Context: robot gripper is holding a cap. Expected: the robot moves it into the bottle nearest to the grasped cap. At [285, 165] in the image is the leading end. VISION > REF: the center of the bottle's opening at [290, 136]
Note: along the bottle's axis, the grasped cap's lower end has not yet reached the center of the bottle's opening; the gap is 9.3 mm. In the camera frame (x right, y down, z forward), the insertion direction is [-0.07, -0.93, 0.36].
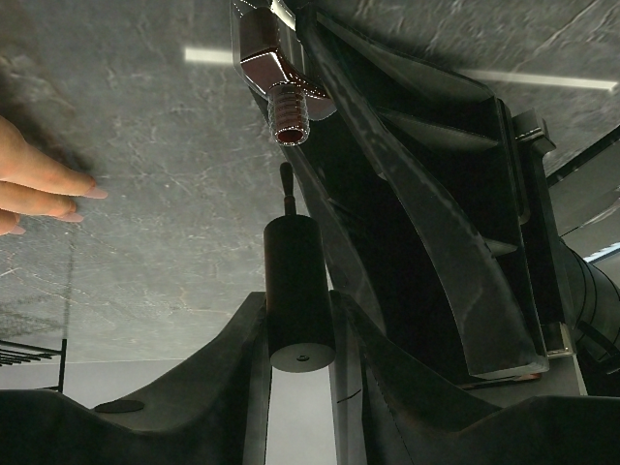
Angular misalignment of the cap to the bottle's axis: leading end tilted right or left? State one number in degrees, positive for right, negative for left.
-1

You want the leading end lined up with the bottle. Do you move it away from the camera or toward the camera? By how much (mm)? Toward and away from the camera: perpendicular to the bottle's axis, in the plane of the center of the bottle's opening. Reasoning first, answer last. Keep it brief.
Leading end at [285, 165], bottle at [290, 136]
Gap along the axis ≈ 9.3 mm
Pushed straight in, it lands at [284, 137]
Its miss has a component of 0.3 px away from the camera
Scale that way ≈ 1.76 px/mm
Offset = 0.3 / 1.76 = 0.2 mm
=> 0.2 mm toward

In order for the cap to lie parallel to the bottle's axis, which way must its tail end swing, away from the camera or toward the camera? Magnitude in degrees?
18° away

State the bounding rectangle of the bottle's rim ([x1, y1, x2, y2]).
[277, 129, 302, 142]

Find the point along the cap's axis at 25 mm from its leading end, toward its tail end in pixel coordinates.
[291, 232]

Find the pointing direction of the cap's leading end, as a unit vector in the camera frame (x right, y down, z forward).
[-0.09, -0.78, 0.62]

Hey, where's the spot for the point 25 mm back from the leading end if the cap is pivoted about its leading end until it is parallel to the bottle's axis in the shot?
[291, 246]
